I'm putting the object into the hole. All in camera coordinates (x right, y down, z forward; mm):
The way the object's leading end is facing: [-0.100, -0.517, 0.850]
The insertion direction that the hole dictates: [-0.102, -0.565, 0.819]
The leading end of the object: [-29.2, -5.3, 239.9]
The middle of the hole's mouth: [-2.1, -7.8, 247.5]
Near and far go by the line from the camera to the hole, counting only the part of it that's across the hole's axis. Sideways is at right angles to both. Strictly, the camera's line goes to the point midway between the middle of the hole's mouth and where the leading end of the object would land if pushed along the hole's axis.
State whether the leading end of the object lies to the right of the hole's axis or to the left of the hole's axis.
Left

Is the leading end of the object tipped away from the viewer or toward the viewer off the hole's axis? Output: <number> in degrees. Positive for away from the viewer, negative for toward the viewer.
3.3

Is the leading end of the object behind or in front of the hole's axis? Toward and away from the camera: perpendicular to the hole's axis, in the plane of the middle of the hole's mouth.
In front
